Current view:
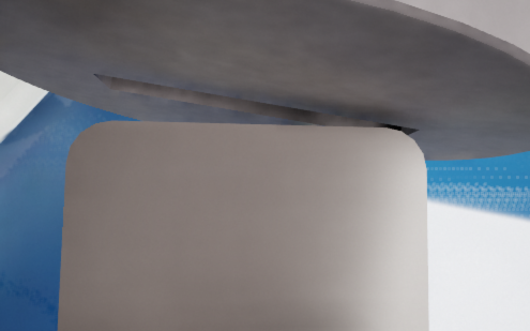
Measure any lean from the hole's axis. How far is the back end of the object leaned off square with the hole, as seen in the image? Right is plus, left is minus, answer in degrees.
8°
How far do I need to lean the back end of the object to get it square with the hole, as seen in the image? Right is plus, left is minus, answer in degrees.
-8°
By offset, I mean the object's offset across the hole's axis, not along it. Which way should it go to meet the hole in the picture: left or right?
Right
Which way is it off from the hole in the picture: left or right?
Left
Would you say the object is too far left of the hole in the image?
Yes
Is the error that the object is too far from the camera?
No
